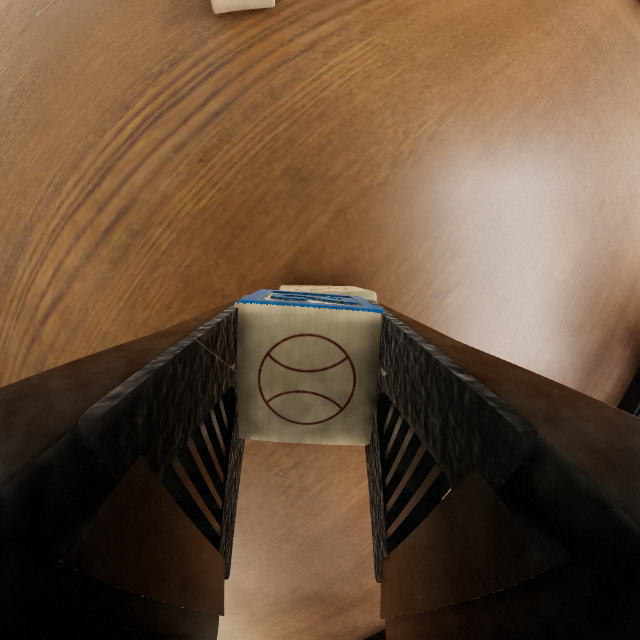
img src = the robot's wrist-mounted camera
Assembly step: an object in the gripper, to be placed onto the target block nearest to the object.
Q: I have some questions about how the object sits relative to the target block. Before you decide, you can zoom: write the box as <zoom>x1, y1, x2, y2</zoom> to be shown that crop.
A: <zoom>190, 180, 470, 460</zoom>
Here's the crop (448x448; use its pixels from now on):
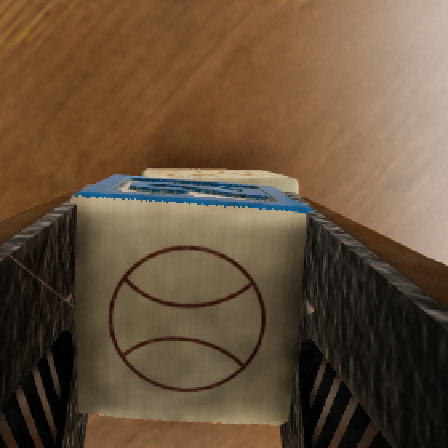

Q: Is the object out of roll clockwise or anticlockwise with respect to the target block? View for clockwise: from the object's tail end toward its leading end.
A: Clockwise

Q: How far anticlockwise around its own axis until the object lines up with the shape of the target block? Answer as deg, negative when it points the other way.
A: +3
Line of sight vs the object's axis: 14 deg

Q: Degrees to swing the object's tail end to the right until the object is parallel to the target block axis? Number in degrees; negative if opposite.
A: +5

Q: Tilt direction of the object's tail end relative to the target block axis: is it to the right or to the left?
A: Left
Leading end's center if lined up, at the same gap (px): (223, 261)
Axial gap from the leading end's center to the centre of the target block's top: 3 mm
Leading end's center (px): (187, 262)
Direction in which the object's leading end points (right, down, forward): [-0.04, -0.17, 0.98]

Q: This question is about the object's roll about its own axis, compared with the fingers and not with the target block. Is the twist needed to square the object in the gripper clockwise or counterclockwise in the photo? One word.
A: counterclockwise

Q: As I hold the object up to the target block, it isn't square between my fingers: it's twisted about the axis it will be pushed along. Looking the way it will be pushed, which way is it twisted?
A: Clockwise
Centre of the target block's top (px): (221, 257)
